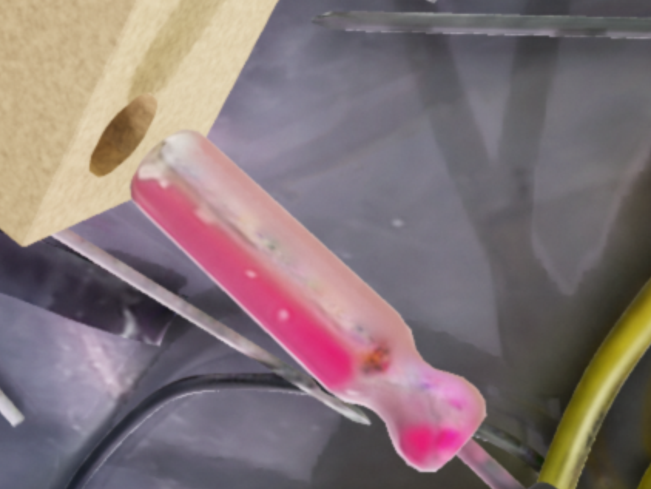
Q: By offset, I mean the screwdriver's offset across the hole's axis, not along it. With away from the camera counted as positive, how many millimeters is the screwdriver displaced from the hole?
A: -5.0 mm

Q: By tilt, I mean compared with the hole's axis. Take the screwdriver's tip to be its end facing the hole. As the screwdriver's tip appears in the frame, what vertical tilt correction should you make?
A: Tip tilted down
